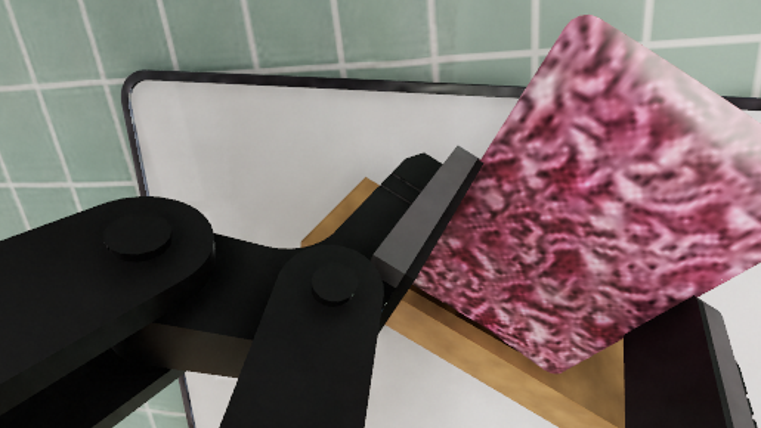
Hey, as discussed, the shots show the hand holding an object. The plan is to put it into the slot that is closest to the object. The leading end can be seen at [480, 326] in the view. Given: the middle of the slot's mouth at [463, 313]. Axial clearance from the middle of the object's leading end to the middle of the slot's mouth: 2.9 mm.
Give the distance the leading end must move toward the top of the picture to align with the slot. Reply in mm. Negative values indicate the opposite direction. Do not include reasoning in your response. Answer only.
4.8
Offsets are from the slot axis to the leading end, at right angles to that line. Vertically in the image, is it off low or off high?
Low
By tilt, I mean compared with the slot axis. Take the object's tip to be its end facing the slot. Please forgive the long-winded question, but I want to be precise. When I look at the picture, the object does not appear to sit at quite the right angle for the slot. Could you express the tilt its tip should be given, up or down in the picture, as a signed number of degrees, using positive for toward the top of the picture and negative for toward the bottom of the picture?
+4°
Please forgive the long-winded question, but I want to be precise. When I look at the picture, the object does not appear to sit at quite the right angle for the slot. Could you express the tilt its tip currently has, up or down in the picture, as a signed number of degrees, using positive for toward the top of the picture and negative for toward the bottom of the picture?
-4°
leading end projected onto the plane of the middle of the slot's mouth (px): [476, 329]
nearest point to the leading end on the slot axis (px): [466, 309]
